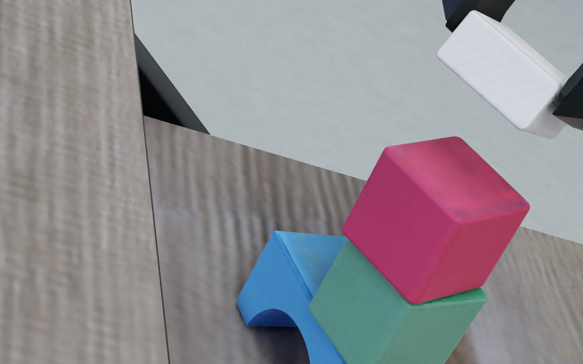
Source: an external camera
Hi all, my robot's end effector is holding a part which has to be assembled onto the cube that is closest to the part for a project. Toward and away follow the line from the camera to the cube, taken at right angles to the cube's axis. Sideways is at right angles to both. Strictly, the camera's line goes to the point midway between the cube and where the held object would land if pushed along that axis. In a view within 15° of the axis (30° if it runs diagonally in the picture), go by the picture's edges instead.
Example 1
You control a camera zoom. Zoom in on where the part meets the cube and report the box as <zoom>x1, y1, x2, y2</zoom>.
<zoom>243, 0, 583, 340</zoom>
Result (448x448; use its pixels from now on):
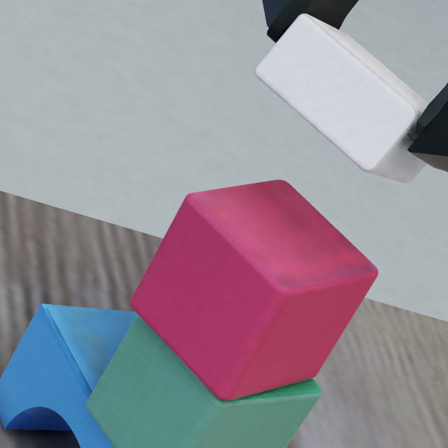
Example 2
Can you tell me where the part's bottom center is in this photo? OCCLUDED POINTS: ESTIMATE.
(330, 131)
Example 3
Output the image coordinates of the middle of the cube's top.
(286, 230)
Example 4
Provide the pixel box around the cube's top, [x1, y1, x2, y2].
[186, 174, 384, 292]
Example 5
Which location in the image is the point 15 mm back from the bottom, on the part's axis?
(380, 70)
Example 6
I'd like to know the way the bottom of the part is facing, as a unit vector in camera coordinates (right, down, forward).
[-0.61, 0.76, 0.23]
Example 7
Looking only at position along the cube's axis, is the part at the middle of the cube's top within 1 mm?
No
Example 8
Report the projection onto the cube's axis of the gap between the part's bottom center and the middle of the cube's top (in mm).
18 mm
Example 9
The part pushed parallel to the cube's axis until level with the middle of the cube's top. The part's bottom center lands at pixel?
(287, 202)
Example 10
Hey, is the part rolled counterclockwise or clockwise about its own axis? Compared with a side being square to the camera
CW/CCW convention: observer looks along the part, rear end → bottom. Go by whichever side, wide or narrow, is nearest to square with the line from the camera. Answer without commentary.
Clockwise
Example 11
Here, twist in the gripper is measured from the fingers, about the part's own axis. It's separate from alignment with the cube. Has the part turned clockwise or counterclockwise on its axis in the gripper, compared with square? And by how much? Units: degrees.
Counterclockwise, 0.6°
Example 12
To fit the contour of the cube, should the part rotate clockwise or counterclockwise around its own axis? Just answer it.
Clockwise
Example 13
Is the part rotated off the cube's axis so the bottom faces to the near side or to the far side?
Near side
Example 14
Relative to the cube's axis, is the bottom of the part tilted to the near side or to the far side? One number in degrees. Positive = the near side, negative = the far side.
19.1
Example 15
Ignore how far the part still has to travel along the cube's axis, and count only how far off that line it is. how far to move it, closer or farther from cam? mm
closer, 10 mm
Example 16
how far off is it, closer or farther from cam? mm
farther, 10 mm
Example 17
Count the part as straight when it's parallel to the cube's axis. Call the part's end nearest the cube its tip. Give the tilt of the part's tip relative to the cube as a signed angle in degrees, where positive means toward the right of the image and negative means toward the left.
-8.9°
